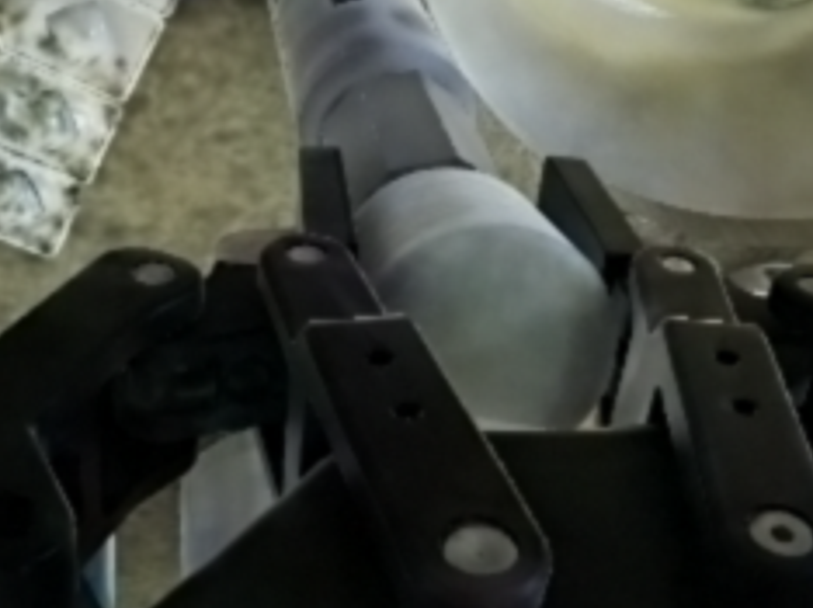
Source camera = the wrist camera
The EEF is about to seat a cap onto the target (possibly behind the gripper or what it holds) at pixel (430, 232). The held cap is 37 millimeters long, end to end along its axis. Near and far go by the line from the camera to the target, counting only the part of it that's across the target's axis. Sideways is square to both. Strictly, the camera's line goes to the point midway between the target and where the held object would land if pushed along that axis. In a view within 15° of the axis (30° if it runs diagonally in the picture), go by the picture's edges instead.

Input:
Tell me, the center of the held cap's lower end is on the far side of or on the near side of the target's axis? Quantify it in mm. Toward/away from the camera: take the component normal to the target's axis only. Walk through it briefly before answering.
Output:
Leading end at [443, 271], target at [430, 232]
Gap along the axis ≈ 13.8 mm
Pushed straight on, it lands at [425, 222]
Its miss has a component of 10.6 px to the near side
Scale that way ≈ 4.67 px/mm
Offset = 10.6 / 4.67 = 2.3 mm
=> near side, 2.3 mm
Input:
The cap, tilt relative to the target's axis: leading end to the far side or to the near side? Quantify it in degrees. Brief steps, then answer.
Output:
If it were straight, the cap would be seen about 40° from end-on
It's seen about 19° from end-on
Its back end leans 40 - 19 = 21° to the near side, so its leading end points to the far side
=> far side, 21°
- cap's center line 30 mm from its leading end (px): [477, 336]
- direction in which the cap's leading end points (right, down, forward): [0.01, -0.14, 0.99]
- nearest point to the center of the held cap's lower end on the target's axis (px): [448, 281]
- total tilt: 21°
